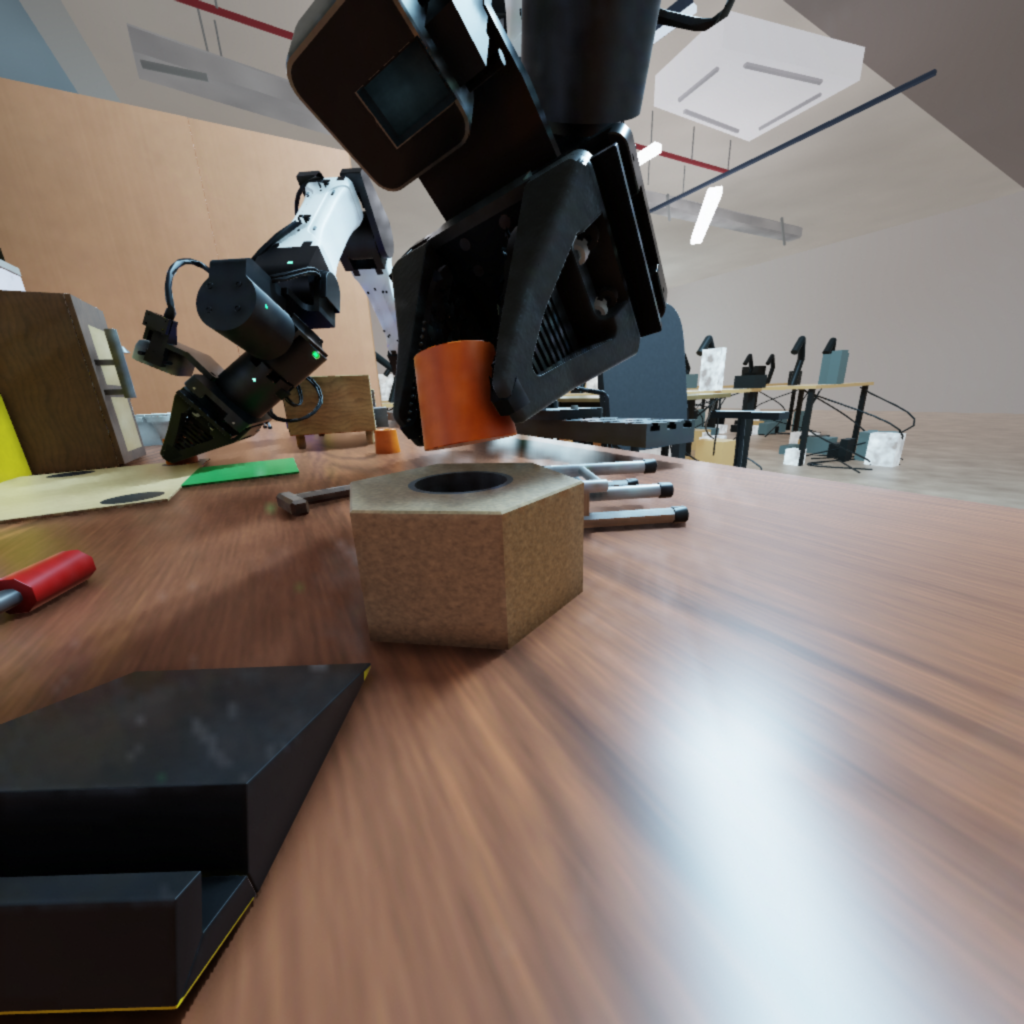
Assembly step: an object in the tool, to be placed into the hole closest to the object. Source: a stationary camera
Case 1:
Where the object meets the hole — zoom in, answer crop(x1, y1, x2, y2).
crop(380, 310, 620, 550)
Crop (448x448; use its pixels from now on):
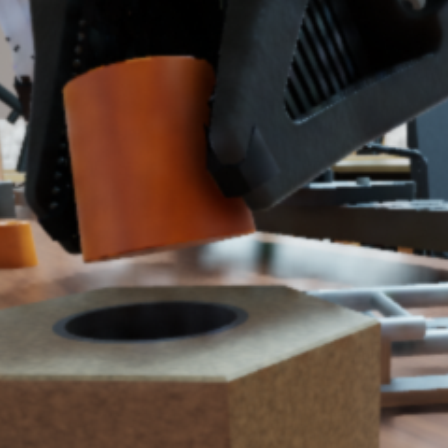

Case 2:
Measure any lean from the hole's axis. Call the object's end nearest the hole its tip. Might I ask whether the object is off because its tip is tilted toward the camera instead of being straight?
Yes

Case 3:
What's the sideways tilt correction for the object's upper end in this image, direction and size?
Right, 7°

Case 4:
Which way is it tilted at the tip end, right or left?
right

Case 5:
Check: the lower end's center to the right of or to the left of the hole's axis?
right

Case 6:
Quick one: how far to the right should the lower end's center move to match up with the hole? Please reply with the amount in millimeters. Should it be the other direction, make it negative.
-4.2

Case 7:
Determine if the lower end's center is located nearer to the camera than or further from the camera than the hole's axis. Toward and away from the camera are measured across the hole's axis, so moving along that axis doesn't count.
nearer

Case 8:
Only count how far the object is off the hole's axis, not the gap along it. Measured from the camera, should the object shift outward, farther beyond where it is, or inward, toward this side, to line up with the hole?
Outward
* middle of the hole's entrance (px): (151, 319)
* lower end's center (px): (170, 247)
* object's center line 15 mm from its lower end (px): (153, 159)
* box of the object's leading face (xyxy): [83, 231, 256, 263]
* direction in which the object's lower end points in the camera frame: [0.18, 0.97, 0.15]
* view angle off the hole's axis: 78°
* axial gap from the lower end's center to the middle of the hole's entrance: 13.2 mm
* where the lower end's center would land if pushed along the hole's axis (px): (175, 322)
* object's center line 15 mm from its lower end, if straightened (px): (164, 157)
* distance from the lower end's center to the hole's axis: 5.8 mm
